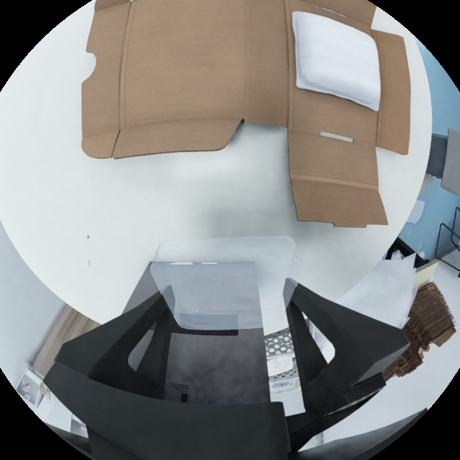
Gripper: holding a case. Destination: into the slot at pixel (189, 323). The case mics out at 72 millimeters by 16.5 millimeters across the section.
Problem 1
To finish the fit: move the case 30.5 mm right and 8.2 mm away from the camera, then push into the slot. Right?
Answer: No. That move goes the wrong way. Tilt the case's tail end 8° away from the camera, pivoting on its leading end. Turn it 2° clockwise, as seen from its tail end. Shift the case 30.5 mm left and 8.2 mm away from the camera. Then guide it straight in.
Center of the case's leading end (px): (229, 320)
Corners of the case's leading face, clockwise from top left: (187, 310), (271, 307), (275, 326), (185, 329)
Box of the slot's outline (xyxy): [142, 310, 238, 335]
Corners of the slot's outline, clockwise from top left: (149, 310), (238, 314), (238, 335), (142, 328)
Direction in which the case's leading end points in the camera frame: [0.02, 0.80, 0.60]
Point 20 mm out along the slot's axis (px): (184, 308)
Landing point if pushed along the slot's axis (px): (230, 324)
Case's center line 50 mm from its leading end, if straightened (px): (226, 269)
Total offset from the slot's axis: 31.6 mm
